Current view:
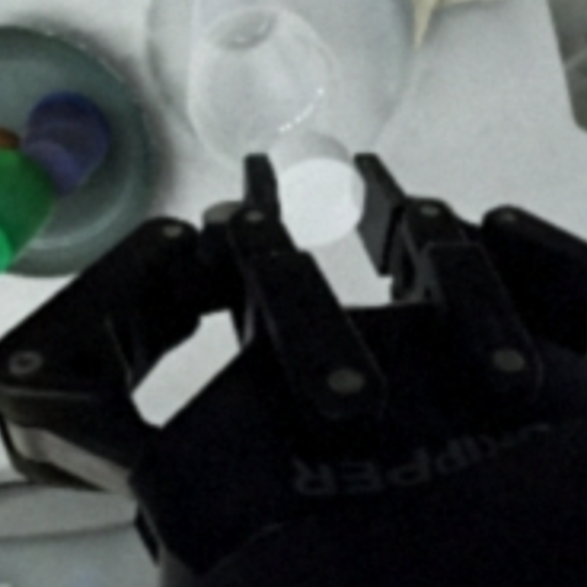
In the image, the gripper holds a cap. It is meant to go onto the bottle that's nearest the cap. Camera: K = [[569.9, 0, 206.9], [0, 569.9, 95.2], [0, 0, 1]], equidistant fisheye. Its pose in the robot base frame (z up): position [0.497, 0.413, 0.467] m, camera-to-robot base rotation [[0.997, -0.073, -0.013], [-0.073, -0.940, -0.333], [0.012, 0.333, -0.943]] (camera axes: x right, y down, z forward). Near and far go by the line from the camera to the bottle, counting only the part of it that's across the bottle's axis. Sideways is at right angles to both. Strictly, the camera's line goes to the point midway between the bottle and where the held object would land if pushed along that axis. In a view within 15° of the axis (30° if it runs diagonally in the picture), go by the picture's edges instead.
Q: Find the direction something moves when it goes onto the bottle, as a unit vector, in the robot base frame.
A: [0.00, 0.00, -1.00]
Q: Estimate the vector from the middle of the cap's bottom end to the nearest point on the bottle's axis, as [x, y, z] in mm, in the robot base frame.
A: [-3.1, -5.6, 0.0]
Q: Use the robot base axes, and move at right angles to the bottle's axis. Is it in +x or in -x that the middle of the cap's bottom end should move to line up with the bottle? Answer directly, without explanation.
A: -x
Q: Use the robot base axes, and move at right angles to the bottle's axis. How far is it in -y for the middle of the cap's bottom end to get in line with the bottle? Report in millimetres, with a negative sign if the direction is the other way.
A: 6
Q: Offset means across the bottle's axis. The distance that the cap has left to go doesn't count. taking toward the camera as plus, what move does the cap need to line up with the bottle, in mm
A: -5 mm
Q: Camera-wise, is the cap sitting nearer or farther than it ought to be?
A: nearer
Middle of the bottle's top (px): x=281, y=142
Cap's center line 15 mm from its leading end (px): x=315, y=200
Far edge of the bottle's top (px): x=293, y=178
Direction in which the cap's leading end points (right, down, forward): [-0.01, -0.35, 0.94]
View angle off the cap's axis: 30.2 deg
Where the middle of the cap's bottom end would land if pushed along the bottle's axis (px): x=289, y=127
